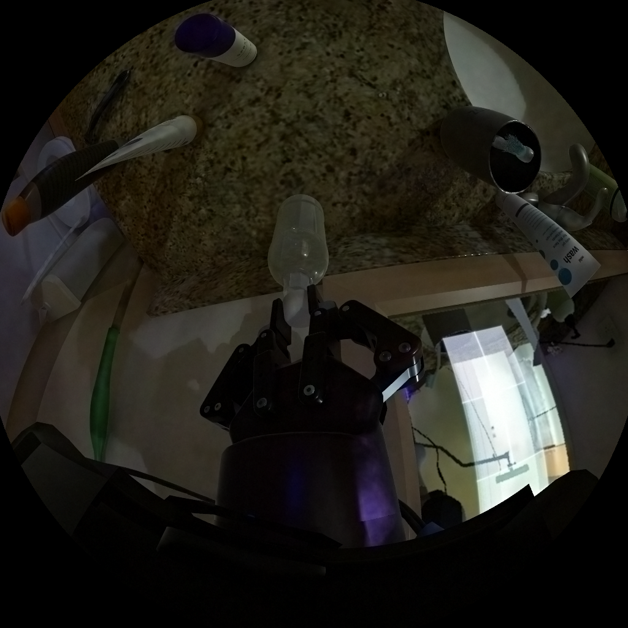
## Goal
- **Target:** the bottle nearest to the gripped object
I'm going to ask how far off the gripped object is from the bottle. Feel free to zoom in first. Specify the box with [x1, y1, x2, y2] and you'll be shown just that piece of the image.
[250, 250, 350, 350]
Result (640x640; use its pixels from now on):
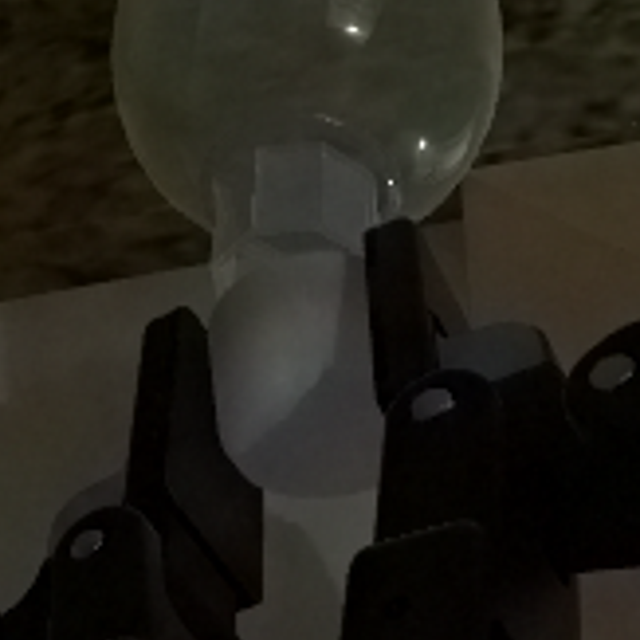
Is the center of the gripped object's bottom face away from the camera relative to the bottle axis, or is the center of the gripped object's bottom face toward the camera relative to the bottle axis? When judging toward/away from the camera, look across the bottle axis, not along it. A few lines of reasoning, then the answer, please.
Leading end at (313, 326), bottle at (295, 284)
Gap along the axis ≈ 2.6 mm
Pushed straight on, it lands at (314, 312)
Its miss has a component of 27.3 px away from the camera
Scale that way ≈ 5.25 px/mm
Offset = 27.3 / 5.25 = 5.2 mm
Answer: away
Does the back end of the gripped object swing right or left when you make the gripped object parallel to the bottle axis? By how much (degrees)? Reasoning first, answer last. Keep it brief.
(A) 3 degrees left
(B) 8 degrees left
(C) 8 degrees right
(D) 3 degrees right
Leading end at (313, 326)
10 mm back along its center line: (322, 384)
If it were straight, that would be at (311, 384)
The difference has a component of 10.7 px right
At about 7.89 px/mm, that's 10.7 / 7.89 = 1.4 mm
Its back end leans asin(1.4 / 10) = 8° that way, so its leading end points left
Answer: B
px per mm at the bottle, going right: 7.7
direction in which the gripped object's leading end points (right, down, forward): [-0.15, -0.77, 0.61]
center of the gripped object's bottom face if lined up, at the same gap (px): (295, 298)
